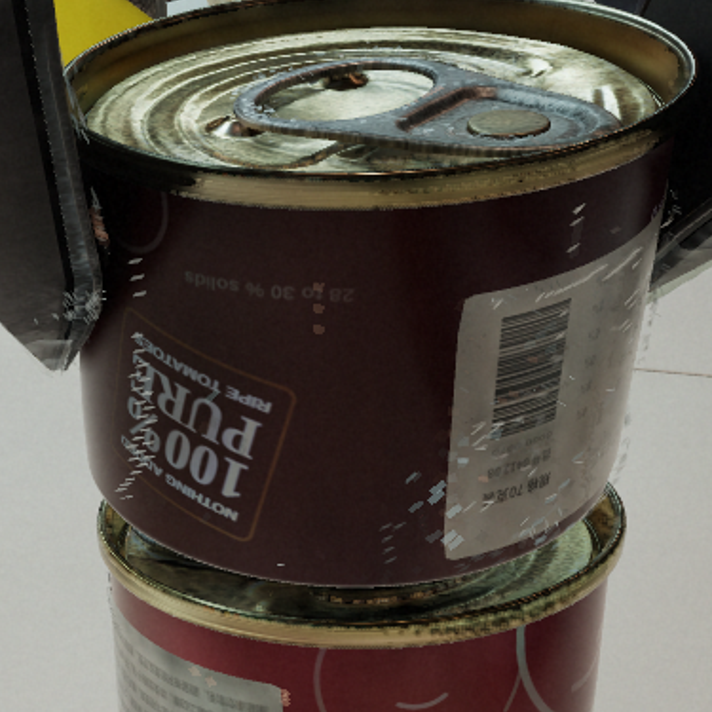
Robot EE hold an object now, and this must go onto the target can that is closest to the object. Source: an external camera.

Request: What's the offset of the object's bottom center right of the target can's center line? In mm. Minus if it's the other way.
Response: -0.6

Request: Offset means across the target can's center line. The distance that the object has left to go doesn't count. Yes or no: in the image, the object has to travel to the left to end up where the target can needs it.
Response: No

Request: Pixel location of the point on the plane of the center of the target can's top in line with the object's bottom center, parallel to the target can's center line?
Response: (343, 513)

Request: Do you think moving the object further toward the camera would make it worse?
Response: Yes

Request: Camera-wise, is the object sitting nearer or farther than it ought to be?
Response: nearer

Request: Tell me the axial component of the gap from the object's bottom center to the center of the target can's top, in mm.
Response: 6.5

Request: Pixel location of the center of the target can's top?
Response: (350, 501)

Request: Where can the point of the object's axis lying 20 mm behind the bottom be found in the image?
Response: (355, 271)

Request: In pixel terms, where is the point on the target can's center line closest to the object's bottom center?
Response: (351, 444)

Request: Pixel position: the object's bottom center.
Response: (344, 455)

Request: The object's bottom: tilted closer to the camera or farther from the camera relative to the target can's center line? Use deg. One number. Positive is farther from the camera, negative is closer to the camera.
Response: 8
